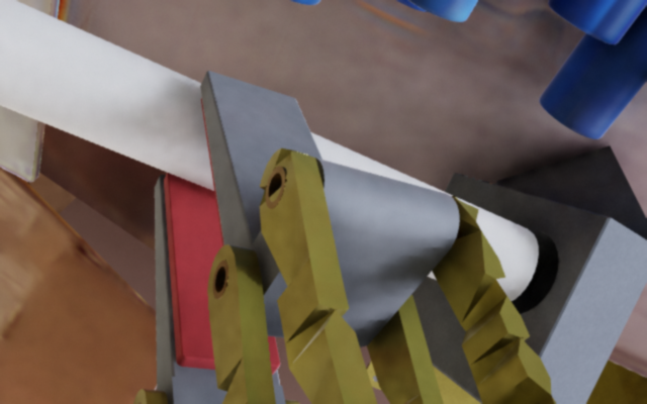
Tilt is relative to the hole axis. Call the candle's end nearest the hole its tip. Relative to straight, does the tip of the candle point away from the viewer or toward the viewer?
toward
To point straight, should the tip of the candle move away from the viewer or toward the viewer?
away
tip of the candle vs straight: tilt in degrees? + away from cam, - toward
-11°
